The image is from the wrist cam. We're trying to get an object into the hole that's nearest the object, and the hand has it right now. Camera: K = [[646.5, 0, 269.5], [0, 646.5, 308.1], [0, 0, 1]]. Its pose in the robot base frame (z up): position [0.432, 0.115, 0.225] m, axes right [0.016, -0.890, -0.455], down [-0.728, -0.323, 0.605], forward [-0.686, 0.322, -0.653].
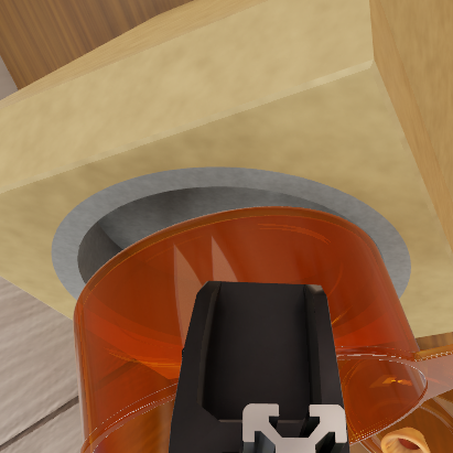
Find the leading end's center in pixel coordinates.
(229, 295)
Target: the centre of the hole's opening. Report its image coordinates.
(233, 281)
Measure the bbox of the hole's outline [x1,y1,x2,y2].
[78, 187, 385, 343]
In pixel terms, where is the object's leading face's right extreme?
(369, 270)
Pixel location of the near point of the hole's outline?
(238, 187)
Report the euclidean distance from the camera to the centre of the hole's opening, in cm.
18.8 cm
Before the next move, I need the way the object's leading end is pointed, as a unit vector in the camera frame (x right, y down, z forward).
[-0.24, -0.87, 0.44]
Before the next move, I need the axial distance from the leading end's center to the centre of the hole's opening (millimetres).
11.2
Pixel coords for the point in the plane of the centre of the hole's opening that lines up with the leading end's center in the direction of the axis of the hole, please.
(231, 259)
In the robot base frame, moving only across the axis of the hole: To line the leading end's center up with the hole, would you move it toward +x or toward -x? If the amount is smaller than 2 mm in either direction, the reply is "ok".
-x
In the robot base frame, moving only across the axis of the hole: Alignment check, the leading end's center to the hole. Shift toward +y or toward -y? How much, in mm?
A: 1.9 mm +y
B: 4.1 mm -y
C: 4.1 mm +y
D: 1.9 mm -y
A
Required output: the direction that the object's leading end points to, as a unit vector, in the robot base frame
[0.32, 0.63, -0.70]
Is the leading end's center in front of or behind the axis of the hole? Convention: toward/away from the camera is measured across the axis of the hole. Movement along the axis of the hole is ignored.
In front
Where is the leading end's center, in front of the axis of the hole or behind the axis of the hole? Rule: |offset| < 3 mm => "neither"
In front
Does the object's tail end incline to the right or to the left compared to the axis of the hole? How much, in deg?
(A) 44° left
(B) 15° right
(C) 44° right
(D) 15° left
B
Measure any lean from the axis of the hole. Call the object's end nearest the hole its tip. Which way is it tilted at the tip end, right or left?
left
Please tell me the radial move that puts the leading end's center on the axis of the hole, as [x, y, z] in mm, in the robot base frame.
[-11.6, 1.9, -3.5]
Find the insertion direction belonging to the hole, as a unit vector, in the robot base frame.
[0.33, 0.42, -0.85]
